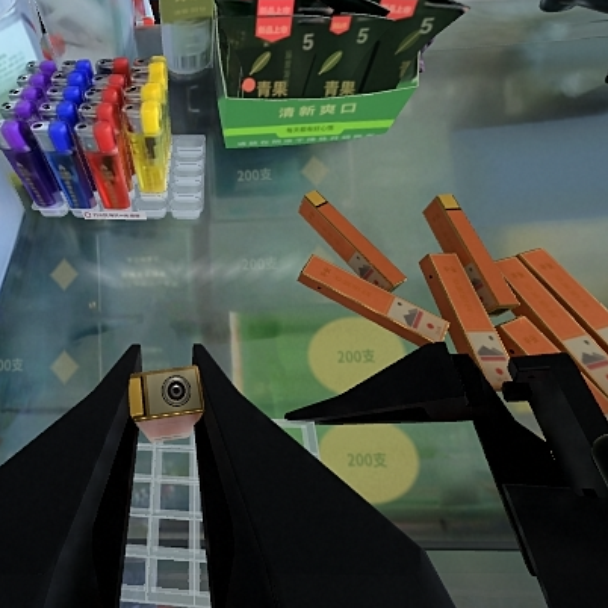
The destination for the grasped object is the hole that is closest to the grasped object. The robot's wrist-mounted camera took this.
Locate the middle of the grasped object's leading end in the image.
(168, 426)

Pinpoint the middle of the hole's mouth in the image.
(175, 431)

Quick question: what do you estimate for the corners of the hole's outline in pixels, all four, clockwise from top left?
(157, 416), (193, 417), (193, 446), (156, 445)

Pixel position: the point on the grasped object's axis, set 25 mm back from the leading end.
(168, 419)

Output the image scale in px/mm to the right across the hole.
2.0

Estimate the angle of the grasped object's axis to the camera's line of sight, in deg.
5°

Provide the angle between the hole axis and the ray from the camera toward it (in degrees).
6°

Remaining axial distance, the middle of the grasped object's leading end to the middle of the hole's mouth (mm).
Unclear when looking along the axis: probably 13 to 33 mm. A look from the side would settle it.

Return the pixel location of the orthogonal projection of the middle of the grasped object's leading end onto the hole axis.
(172, 426)

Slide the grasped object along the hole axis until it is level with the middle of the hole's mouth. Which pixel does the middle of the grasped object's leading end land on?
(171, 430)

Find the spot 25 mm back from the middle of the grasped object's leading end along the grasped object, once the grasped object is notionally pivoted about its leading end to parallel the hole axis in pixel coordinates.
(163, 419)

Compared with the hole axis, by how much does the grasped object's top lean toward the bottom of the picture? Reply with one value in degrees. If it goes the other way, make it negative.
0

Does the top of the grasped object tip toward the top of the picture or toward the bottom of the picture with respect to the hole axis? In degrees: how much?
0°

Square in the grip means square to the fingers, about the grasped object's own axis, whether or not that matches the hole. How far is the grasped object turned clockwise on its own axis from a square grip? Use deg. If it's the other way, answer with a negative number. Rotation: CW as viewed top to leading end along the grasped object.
-8

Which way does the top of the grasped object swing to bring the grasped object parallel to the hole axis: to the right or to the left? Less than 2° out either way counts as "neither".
Left

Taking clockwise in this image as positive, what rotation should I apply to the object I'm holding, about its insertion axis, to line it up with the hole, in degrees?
+9°

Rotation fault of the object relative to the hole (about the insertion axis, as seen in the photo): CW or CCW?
CCW

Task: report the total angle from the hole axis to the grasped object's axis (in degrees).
4°
